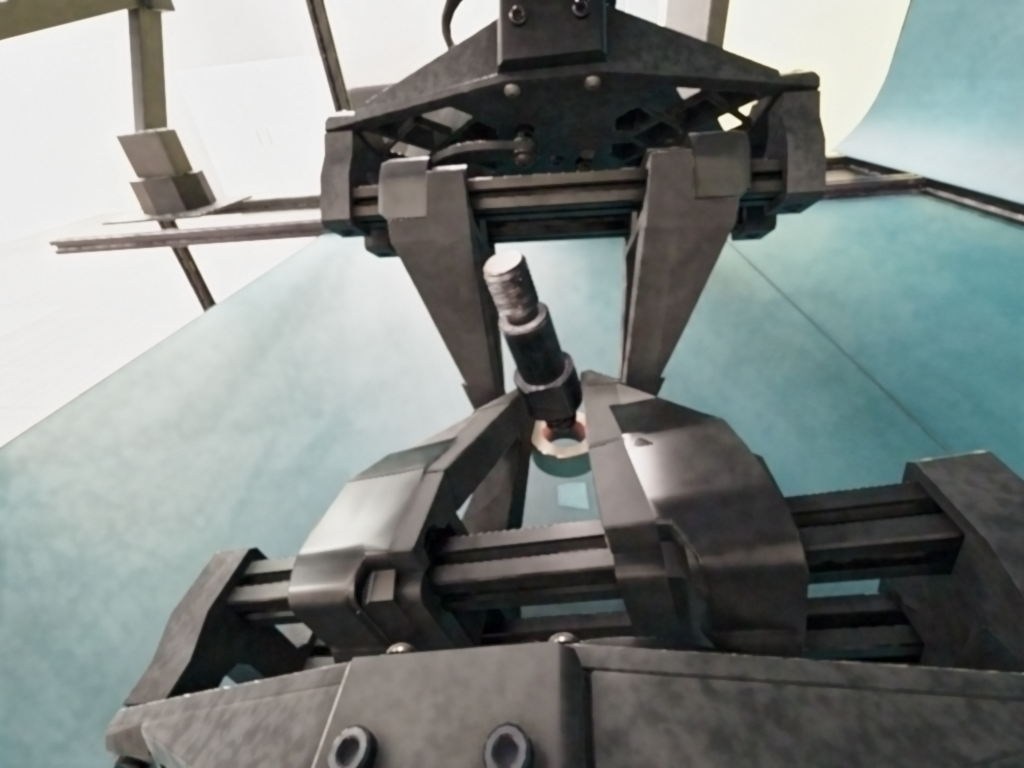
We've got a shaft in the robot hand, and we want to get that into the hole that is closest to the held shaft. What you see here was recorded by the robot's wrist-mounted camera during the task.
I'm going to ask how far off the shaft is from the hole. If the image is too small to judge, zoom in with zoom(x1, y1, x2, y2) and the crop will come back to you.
zoom(440, 280, 650, 490)
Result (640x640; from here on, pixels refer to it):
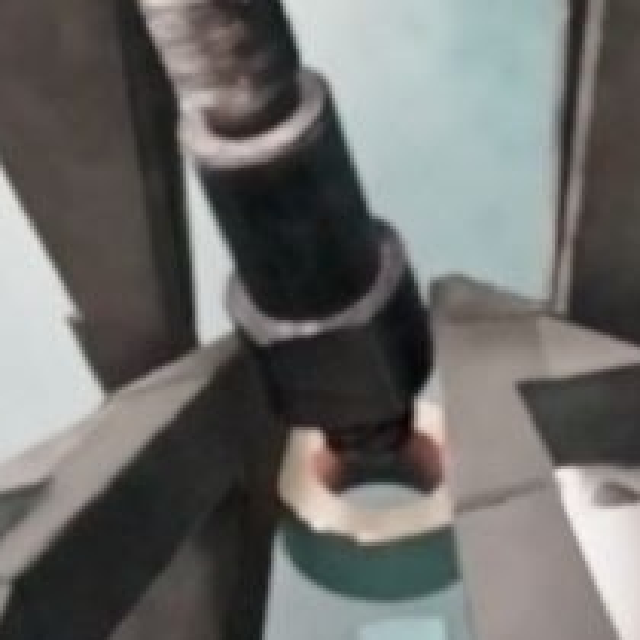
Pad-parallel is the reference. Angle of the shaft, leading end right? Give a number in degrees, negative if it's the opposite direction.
0
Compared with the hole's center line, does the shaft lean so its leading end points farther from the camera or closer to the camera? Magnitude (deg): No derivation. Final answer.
Farther, 12°
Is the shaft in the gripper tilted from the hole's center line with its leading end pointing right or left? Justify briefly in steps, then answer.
Leading end at (370, 429)
50 mm back along its center line: (247, 96)
If it were straight, that would be at (357, 27)
The difference has a component of 109.5 px left
At about 10.6 px/mm, that's 109.5 / 10.6 = 10.3 mm
Its rear end leans asin(10.3 / 50) = 12° that way, so its leading end points right
=> Right
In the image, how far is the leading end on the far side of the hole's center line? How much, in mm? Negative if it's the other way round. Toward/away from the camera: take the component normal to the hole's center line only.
3.5
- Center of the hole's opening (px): (380, 463)
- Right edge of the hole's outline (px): (448, 462)
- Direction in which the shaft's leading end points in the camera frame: [0.30, 0.67, 0.68]
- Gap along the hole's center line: 2.3 mm
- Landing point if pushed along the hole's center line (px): (371, 444)
